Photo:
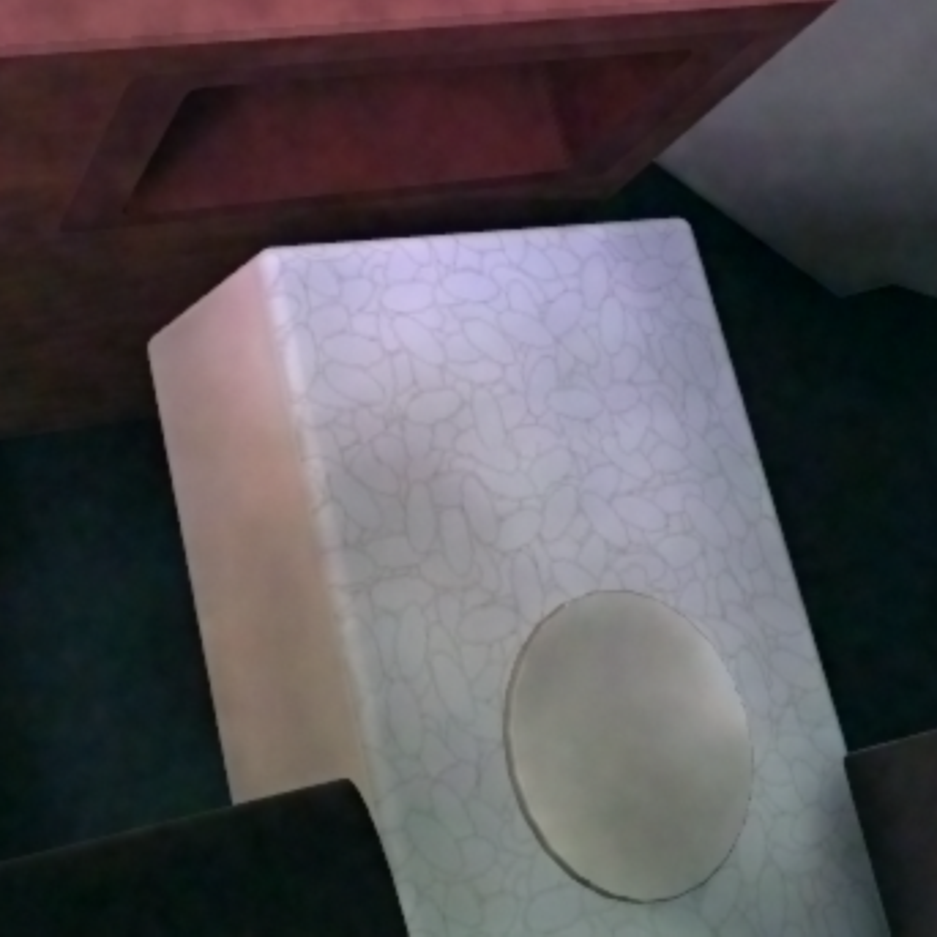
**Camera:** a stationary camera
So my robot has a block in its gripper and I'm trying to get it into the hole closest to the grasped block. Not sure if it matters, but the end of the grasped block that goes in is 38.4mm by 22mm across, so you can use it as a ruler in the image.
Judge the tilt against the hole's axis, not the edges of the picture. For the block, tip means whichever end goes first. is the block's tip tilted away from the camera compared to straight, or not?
no
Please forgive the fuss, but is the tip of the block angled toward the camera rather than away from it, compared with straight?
Yes
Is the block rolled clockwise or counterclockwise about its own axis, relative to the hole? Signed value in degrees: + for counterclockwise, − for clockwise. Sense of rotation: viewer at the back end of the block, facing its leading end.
-10
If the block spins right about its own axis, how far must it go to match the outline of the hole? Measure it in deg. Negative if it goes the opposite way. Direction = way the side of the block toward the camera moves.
-10
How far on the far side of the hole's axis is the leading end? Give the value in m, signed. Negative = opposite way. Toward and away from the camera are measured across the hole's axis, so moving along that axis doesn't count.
0.002
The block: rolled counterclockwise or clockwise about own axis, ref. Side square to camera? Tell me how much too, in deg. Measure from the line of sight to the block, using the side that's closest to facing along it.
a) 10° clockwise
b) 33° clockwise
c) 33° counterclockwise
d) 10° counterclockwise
b
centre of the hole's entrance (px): [403, 133]
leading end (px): [420, 275]
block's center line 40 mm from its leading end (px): [551, 815]
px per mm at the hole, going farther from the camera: 4.2
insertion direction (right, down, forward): [-0.23, -0.90, 0.37]
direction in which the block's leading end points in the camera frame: [-0.23, -0.91, 0.34]
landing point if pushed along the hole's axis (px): [388, 145]
